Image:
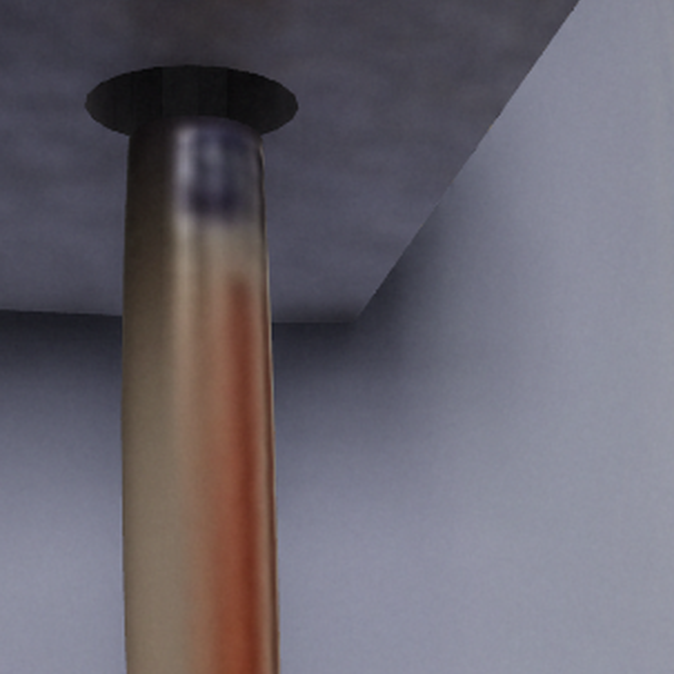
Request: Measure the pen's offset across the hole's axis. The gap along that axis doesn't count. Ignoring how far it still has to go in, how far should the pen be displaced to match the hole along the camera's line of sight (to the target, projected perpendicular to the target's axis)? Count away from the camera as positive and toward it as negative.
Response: +2 mm
